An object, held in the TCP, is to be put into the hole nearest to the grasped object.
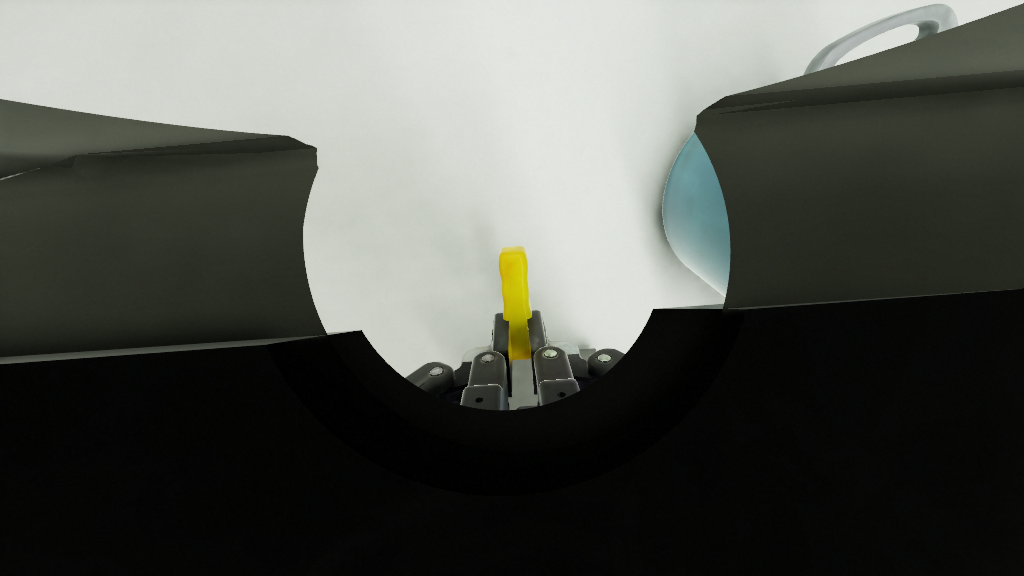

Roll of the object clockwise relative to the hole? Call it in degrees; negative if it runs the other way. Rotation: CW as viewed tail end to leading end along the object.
1

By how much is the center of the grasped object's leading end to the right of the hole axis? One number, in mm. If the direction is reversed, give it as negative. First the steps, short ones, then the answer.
Leading end at x=520, y=355, hole at x=531, y=416
Gap along the axis ≈ 34.5 mm
Pushed straight in, it lands at x=525, y=412
Its miss has a component of 4.9 px to the left
Scale that way ≈ 1.97 px/mm
Offset = 4.9 / 1.97 = 2.5 mm
Final answer: -2.5

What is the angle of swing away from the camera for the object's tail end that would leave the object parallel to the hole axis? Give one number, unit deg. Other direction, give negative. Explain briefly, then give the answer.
Leading end at x=520, y=355
50 mm back along its center line: x=513, y=256
If it were straight, that would be at x=512, y=256
The difference has a component of 0.2 px further from the camera
At about 0.79 px/mm, that's 0.2 / 0.79 = 0.3 mm
Its tail end leans asin(0.3 / 50) = 0° that way
Final answer: 0

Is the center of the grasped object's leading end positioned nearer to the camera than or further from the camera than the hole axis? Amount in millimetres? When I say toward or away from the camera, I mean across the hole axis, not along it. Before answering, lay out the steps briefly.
Leading end at x=520, y=355, hole at x=531, y=416
Gap along the axis ≈ 34.5 mm
Pushed straight in, it lands at x=525, y=412
Its miss has a component of 4.7 px further from the camera
Scale that way ≈ 1.36 px/mm
Offset = 4.7 / 1.36 = 3.5 mm
Final answer: 3.5 mm further

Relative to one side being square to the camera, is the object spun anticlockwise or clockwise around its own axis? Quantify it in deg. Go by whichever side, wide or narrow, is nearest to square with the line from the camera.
4° clockwise
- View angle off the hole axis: 48°
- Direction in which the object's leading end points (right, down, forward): [0.08, 0.91, 0.40]
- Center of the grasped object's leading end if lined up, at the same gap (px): x=526, y=358
